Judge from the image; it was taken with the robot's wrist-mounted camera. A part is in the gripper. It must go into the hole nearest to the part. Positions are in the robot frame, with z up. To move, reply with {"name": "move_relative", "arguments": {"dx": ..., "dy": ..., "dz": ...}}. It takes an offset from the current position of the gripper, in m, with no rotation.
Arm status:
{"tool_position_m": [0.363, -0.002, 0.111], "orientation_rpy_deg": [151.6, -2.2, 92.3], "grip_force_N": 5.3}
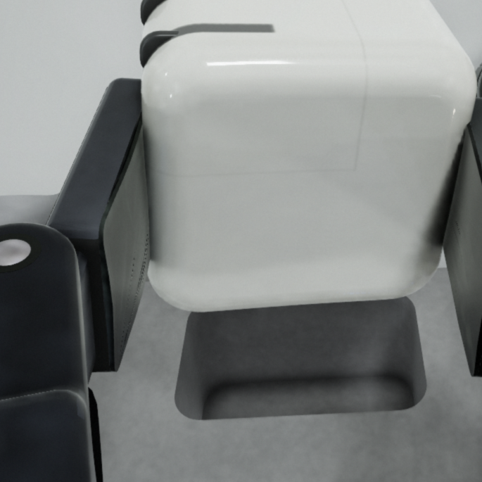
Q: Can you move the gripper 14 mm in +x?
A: {"name": "move_relative", "arguments": {"dx": 0.014, "dy": 0.000, "dz": 0.000}}
